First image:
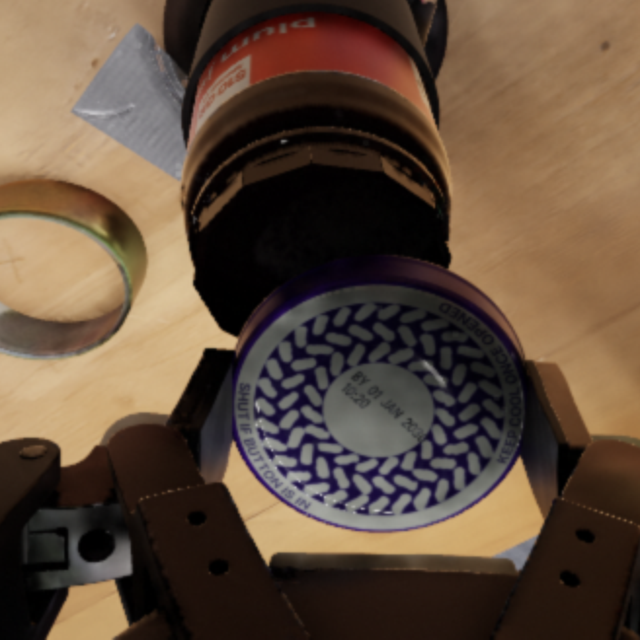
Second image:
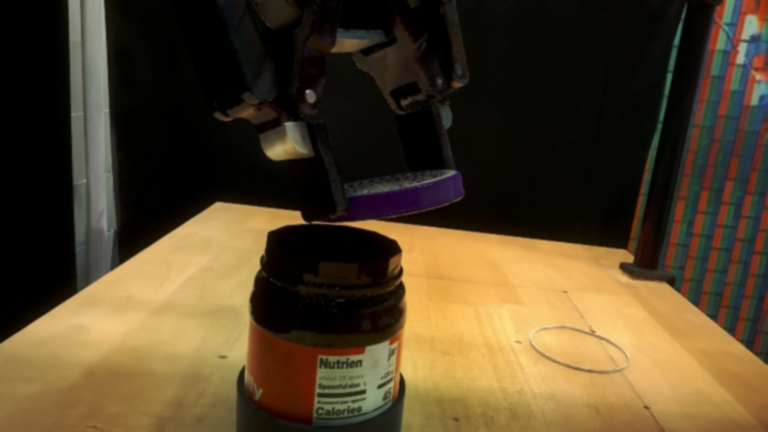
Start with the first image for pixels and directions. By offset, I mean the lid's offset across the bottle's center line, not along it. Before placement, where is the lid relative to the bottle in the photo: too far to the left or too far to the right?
It's too far to the right.
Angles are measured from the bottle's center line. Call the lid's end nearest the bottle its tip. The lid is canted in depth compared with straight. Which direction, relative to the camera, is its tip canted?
Away from the camera
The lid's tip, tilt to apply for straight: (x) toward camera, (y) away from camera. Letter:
x
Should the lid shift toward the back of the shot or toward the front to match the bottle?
Toward the front
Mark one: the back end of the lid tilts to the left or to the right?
left
